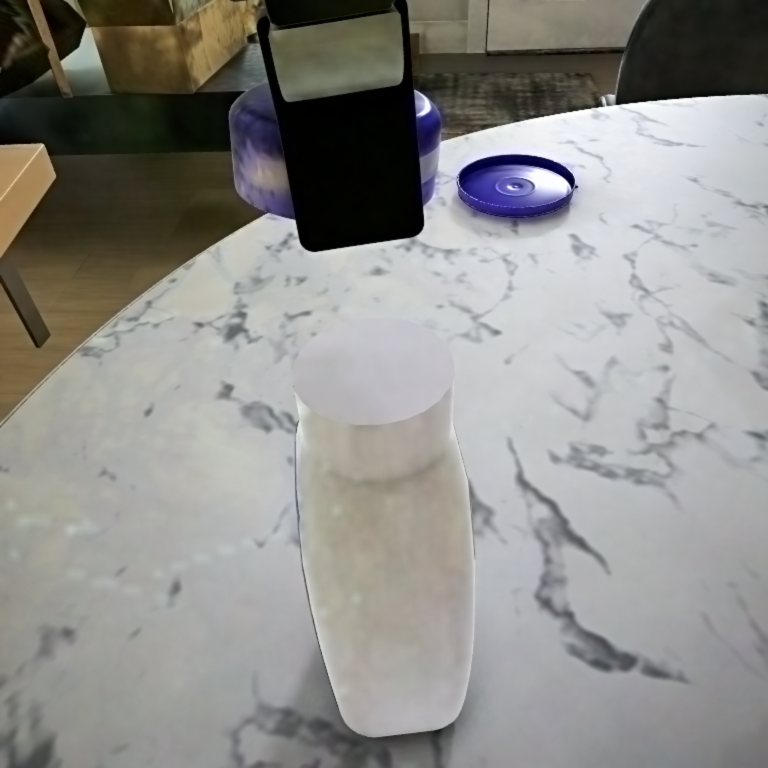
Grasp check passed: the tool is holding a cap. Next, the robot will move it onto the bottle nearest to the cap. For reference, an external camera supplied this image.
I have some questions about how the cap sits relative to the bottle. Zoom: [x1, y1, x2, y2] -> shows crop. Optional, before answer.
[100, 10, 530, 440]
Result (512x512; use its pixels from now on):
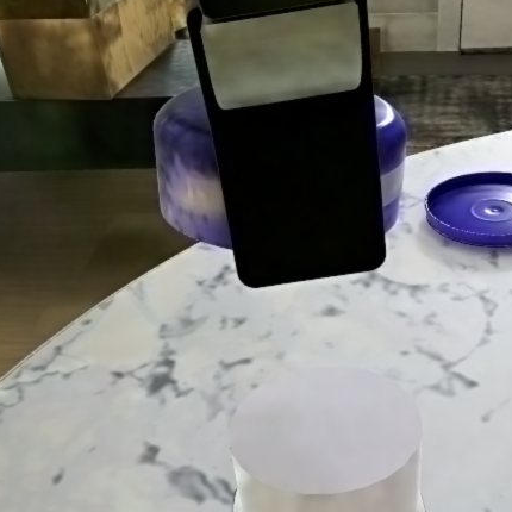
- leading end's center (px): (280, 206)
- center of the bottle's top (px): (324, 423)
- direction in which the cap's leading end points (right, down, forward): [-0.05, 0.79, 0.62]
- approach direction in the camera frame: [0.05, 0.73, 0.68]
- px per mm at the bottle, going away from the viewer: 3.5
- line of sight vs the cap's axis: 69°
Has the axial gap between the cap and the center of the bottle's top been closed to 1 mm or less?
no
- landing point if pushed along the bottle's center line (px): (299, 377)
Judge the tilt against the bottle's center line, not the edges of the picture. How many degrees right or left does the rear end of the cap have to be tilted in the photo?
6° left.
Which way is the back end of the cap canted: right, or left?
It's canted right.
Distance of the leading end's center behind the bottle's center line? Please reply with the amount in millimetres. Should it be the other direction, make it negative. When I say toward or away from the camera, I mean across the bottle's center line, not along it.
14.7
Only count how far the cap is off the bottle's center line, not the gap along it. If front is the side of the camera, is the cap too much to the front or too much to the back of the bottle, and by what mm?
Too much to the back, 14.7 mm.
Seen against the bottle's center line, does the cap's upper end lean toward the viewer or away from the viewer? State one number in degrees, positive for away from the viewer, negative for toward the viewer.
4
